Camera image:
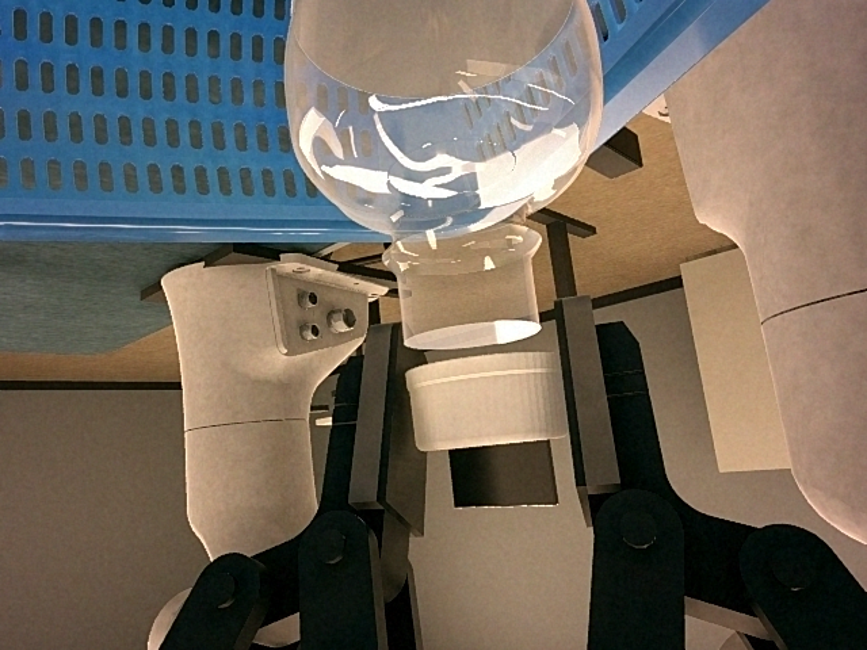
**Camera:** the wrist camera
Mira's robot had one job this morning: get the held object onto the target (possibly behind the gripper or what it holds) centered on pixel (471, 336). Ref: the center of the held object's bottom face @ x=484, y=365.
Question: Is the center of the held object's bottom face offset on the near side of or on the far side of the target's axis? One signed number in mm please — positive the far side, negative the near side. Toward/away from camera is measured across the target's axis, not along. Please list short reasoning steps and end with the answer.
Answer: Leading end at x=484, y=365, target at x=471, y=336
Gap along the axis ≈ 4.6 mm
Pushed straight on, it lands at x=481, y=342
Its miss has a component of 6.8 px to the far side
Scale that way ≈ 0.87 px/mm
Offset = 6.8 / 0.87 = 7.8 mm
=> 7.8

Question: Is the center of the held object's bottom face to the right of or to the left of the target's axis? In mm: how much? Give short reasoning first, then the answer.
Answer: Leading end at x=484, y=365, target at x=471, y=336
Gap along the axis ≈ 4.6 mm
Pushed straight on, it lands at x=481, y=342
Its miss has a component of 8.7 px right
Scale that way ≈ 5.32 px/mm
Offset = 8.7 / 5.32 = 1.6 mm
=> 1.6 mm right

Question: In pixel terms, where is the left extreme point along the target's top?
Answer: x=403, y=344

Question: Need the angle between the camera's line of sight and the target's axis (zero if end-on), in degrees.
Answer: 80

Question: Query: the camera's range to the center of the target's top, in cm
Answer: 11.5 cm

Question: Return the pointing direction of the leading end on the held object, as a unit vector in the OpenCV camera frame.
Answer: [-0.10, -0.98, 0.19]

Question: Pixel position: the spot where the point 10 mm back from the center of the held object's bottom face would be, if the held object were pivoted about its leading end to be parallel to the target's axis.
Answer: x=490, y=417

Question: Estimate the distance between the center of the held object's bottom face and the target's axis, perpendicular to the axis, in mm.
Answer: 7.9

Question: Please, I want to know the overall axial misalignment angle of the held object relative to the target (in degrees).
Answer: 1
